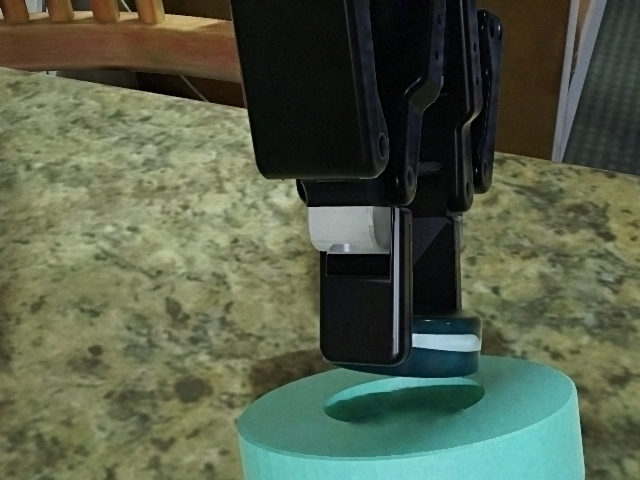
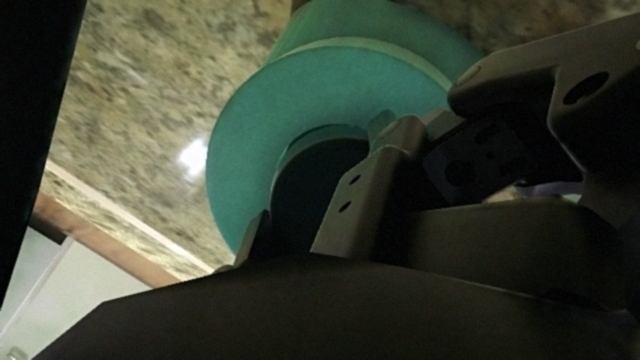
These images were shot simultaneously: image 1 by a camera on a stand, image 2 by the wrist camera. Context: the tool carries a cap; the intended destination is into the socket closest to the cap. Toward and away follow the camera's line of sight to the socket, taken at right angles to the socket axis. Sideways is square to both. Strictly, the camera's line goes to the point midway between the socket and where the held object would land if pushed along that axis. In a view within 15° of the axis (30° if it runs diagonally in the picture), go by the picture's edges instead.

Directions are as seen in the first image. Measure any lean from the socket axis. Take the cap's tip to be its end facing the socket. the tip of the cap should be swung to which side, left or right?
right

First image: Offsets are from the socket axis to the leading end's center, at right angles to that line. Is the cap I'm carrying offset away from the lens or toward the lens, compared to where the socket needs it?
It's offset away from the lens.

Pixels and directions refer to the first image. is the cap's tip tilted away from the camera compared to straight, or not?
no

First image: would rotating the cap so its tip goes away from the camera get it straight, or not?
yes

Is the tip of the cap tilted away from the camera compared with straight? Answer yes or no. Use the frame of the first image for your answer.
no
